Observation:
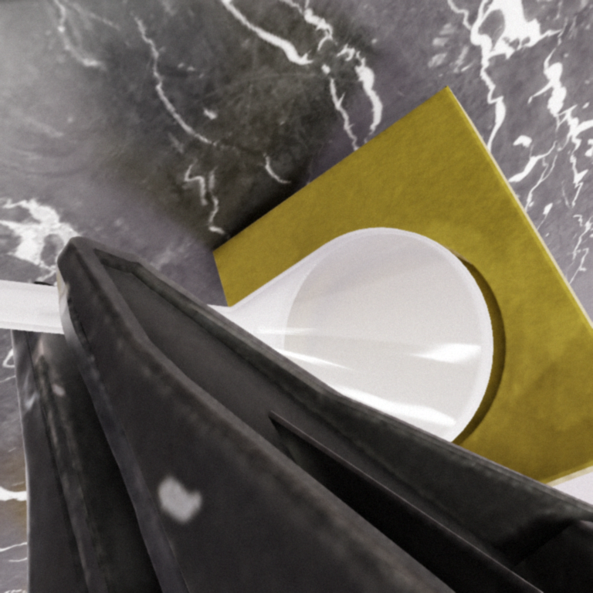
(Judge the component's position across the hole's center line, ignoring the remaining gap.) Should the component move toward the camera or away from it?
toward

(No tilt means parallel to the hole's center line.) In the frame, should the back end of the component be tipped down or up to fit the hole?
up

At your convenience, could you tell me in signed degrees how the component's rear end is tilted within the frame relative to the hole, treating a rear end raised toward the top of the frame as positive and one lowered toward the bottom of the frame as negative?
-7°
